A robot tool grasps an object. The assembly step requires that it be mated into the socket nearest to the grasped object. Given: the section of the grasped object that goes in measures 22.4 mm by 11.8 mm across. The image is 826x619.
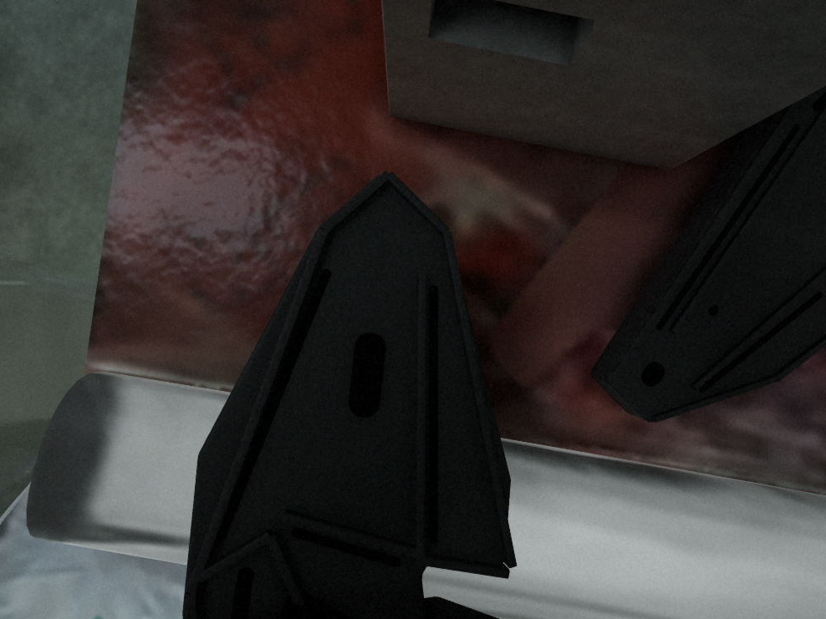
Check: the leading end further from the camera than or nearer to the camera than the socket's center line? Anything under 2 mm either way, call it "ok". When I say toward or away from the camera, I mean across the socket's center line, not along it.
ok
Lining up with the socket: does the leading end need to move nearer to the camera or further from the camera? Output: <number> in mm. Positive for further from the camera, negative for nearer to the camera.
-2
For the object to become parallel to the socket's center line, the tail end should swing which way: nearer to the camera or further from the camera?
further
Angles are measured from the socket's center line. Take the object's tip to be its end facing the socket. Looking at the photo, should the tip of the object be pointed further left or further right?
It should be pointed further right.
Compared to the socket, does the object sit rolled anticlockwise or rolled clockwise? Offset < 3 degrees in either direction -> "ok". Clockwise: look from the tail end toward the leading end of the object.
clockwise
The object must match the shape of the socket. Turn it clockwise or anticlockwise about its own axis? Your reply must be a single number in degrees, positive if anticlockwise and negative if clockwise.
10
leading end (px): (384, 182)
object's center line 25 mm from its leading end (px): (371, 346)
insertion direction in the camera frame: [0.18, -0.98, -0.01]
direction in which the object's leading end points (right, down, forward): [0.08, -1.00, 0.05]
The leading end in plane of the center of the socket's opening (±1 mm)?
no
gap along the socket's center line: 25 mm
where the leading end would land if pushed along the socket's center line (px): (414, 18)
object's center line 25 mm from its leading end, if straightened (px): (354, 343)
